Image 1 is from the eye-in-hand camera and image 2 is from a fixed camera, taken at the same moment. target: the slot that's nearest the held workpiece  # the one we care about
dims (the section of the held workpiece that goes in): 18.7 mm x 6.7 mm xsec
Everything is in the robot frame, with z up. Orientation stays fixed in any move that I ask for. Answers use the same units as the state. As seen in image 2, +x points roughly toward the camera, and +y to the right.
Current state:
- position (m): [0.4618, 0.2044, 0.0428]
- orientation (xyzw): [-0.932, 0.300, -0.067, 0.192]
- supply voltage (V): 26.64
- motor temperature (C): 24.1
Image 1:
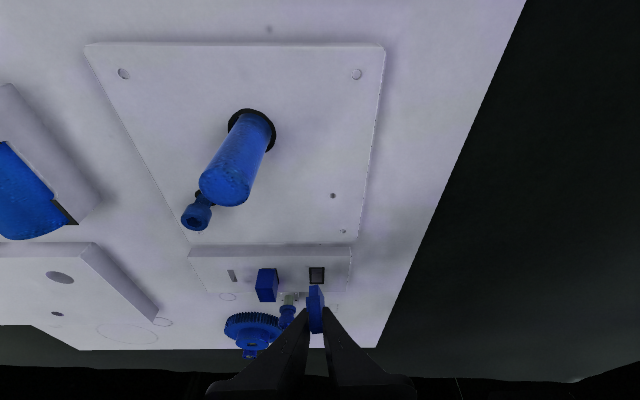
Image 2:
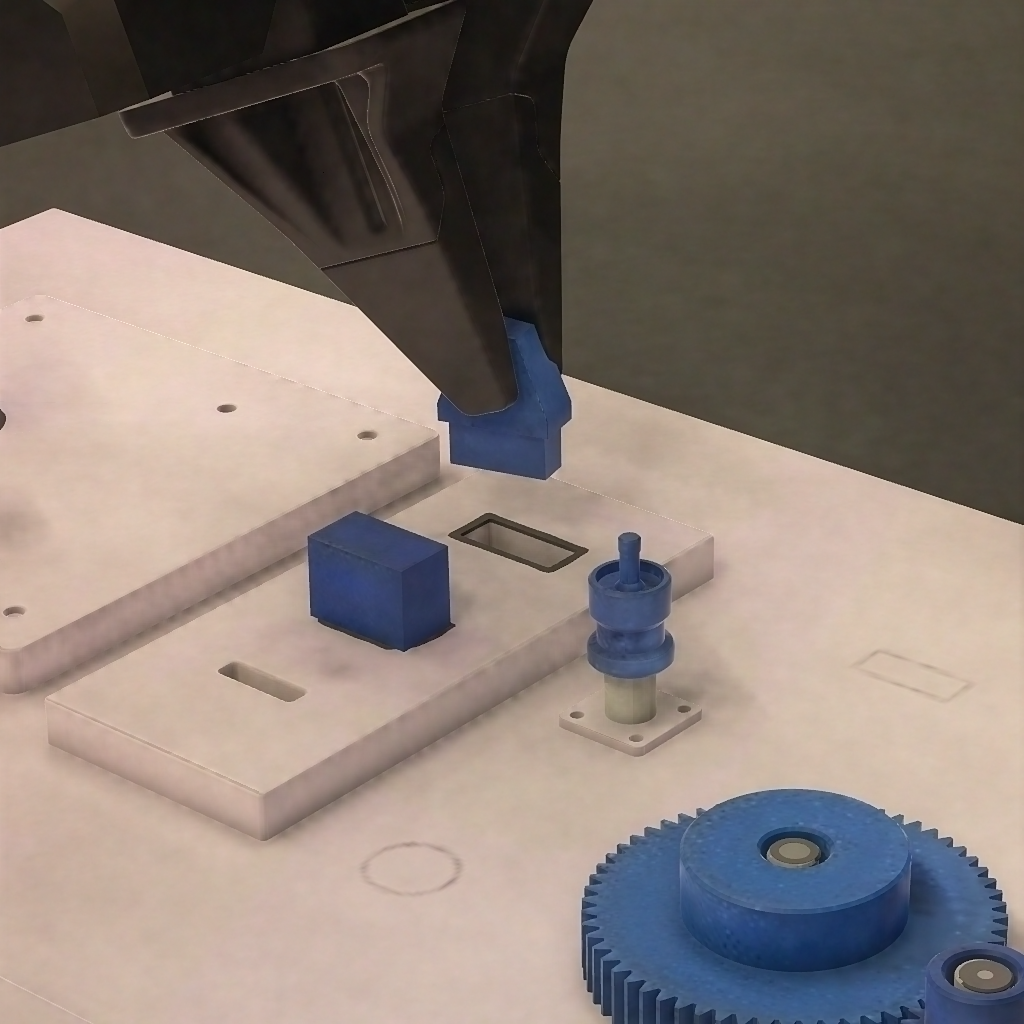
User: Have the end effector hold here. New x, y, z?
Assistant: [0.4618, 0.2044, 0.0428]

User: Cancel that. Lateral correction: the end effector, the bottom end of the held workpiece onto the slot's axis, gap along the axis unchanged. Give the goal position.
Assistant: [0.4637, 0.2065, 0.0428]
